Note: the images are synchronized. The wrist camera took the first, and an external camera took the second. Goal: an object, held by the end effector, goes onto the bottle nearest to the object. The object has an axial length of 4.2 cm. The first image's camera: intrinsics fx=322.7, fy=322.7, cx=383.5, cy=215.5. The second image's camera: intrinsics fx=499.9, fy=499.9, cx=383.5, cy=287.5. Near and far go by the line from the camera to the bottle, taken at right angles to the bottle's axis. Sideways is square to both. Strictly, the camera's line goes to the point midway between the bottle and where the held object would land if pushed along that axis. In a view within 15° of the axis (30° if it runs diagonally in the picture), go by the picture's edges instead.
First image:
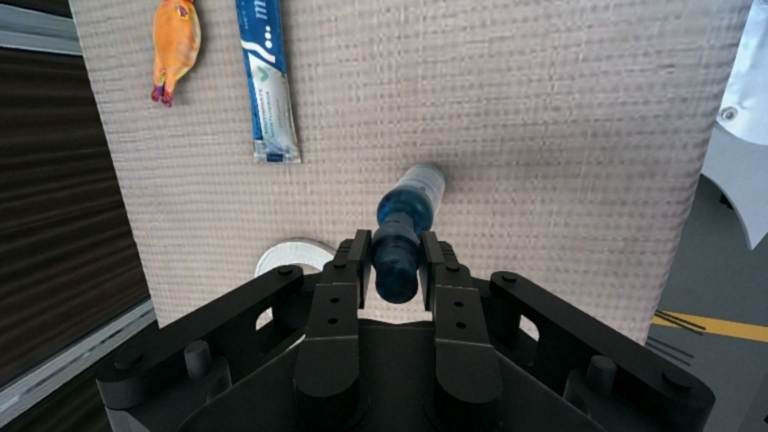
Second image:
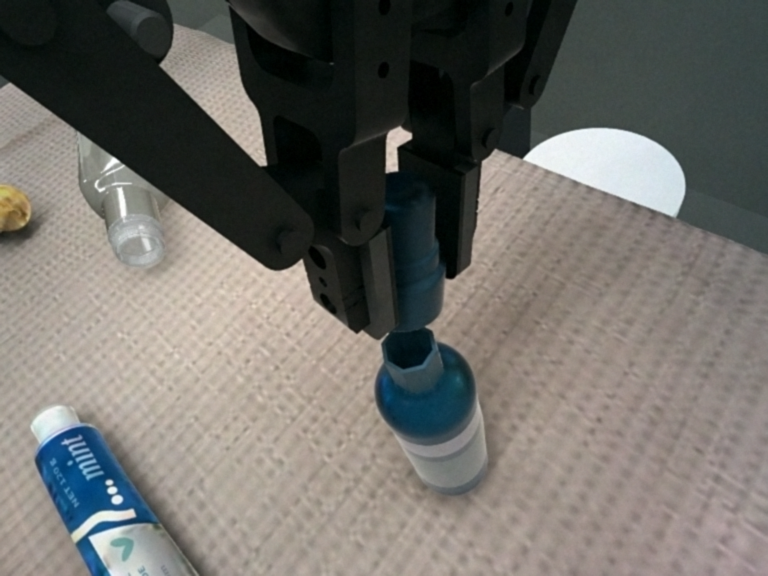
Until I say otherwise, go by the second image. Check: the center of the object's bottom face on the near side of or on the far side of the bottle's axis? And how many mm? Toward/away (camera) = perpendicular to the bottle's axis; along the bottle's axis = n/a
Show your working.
The second image: leading end at (402, 303), bottle at (408, 346)
The first image: leading end at (395, 243), bottle at (393, 235)
Let g be the gap along the axis, d the offset away from the second image's camera, and s the offset to the right in the second image
s ≈ 3.1 mm
In the second image it looks 13.0 mm out along the axis: 0.48 g + 0.87 d - 0.02 s = 13.0
In the first image it looks 3.1 mm out along the axis: 0.43 g - 0.9 d + 0.03 s = 3.1
Solving: g = 17.8 mm, d = 5.2 mm
=> 5.2 mm to the far side

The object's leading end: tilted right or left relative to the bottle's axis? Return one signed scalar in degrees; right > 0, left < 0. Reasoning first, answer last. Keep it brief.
Leading end at (402, 303)
30 mm back along its center line: (397, 226)
If it were straight, that would be at (380, 241)
The difference has a component of 21.0 px right
At about 3.86 px/mm, that's 21.0 / 3.86 = 5.4 mm
Its rear end leans asin(5.4 / 30) = 10° that way, so its leading end points left
=> -10

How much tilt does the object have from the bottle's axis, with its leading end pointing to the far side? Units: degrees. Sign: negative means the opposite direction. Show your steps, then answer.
Leading end at (402, 303)
30 mm back along its center line: (397, 226)
If it were straight, that would be at (380, 241)
The difference has a component of 9.8 px to the far side
At about 2.89 px/mm, that's 9.8 / 2.89 = 3.4 mm
Its rear end leans asin(3.4 / 30) = 7° that way, so its leading end points to the near side
=> -7

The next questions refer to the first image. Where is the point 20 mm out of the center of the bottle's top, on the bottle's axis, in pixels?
(384, 249)

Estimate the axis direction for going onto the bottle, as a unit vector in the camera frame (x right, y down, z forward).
[0.25, -0.31, 0.92]

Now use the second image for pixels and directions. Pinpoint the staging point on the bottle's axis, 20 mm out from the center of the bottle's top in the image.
(396, 316)

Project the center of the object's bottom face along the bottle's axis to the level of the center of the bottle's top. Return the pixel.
(412, 330)

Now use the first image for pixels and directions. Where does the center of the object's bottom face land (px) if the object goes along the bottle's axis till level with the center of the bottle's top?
(402, 231)

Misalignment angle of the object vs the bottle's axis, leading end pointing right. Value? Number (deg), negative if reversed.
-11

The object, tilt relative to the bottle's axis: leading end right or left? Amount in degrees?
11° left

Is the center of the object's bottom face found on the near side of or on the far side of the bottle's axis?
near side

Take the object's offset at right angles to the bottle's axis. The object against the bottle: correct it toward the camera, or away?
away
